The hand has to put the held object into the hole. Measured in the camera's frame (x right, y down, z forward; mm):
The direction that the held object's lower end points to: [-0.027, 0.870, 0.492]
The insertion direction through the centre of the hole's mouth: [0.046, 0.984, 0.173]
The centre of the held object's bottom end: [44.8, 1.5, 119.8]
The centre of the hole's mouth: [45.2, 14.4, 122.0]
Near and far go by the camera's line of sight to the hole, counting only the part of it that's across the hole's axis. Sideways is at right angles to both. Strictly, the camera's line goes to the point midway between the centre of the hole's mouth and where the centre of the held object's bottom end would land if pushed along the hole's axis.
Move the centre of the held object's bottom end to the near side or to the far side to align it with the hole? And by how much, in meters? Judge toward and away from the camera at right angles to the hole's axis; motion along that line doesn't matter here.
Near side, 0.0001 m

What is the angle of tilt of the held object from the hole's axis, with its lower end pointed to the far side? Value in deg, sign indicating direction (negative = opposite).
17.1

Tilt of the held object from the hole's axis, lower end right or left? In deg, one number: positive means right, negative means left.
-10.5
